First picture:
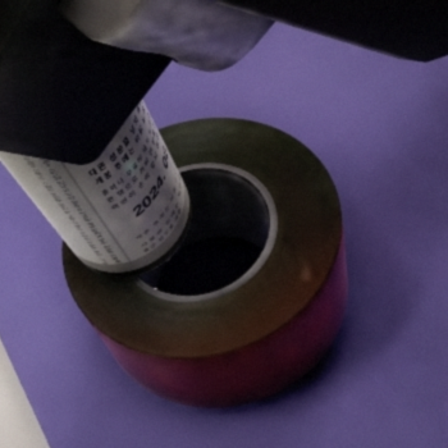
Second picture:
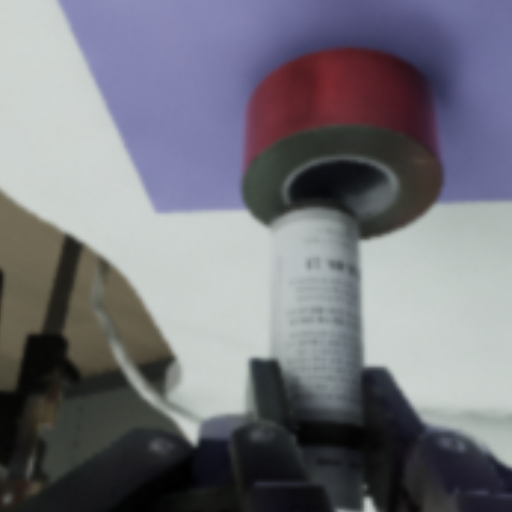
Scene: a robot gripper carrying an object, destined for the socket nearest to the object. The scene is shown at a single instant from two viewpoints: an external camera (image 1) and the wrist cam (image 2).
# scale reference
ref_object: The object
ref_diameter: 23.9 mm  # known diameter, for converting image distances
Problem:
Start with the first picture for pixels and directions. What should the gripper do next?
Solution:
Swing the object's rear end 3 degrees to the right, pivoting on its leading end. Shift the object 10.0 mm to the right and 5.9 mm toward the viewer. Then push it straight in.
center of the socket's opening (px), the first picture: (194,229)
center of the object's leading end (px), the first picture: (132,223)
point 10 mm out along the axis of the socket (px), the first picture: (182,200)
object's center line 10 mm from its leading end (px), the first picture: (115,197)
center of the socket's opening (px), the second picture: (340,192)
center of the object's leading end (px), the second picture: (314,218)
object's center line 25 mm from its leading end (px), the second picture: (315,302)
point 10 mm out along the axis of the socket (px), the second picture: (340,224)
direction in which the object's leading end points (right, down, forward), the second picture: [0.05, -0.93, 0.37]
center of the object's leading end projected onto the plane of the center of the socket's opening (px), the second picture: (314,213)
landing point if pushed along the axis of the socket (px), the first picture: (134,228)
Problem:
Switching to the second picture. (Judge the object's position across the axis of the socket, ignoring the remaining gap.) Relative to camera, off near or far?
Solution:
Far
